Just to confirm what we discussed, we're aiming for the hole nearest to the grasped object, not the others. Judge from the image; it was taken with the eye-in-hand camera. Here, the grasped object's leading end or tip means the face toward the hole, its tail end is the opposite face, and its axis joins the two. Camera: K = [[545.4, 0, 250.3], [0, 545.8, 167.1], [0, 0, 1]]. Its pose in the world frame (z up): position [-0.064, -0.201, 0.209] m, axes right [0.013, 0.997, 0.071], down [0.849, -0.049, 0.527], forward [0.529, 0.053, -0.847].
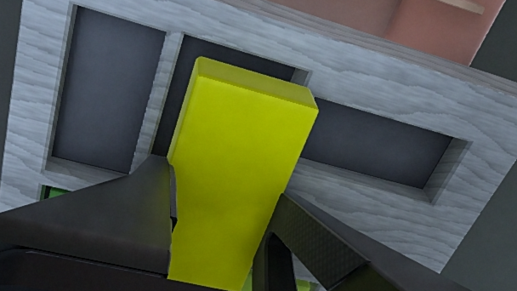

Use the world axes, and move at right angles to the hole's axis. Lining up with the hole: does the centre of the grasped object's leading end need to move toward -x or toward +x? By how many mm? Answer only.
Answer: -x, 2.1 mm
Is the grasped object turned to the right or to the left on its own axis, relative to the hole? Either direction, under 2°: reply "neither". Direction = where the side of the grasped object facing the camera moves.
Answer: neither
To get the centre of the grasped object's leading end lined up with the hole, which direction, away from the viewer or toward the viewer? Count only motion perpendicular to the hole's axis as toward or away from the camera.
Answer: toward
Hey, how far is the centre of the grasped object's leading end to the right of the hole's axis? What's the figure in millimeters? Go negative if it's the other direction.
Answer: +1.9
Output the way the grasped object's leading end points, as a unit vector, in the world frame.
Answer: [0.02, -0.01, -1.00]
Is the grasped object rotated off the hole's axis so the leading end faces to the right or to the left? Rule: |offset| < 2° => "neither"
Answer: neither
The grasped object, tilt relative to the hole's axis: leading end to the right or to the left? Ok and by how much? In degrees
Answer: left, 1°
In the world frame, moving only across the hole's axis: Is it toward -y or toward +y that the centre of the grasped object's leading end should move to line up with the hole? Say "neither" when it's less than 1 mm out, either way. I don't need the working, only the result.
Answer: -y
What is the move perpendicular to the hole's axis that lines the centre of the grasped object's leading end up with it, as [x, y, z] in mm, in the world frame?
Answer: [-2.1, -1.9, 0.0]
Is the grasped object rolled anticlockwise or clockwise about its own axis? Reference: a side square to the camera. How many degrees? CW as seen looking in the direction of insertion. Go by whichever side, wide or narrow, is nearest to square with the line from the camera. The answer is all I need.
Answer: clockwise, 20°
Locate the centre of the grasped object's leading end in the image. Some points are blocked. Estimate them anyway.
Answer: (219, 171)
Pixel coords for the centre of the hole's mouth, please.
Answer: (211, 159)
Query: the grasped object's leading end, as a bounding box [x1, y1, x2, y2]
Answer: [139, 53, 311, 265]
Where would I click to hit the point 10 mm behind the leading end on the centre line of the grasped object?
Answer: (220, 192)
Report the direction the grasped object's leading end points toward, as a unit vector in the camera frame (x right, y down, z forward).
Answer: [-0.08, -0.51, 0.86]
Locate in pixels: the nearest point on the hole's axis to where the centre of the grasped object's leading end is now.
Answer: (211, 165)
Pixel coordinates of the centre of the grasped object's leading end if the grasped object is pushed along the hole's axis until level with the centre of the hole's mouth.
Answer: (219, 166)
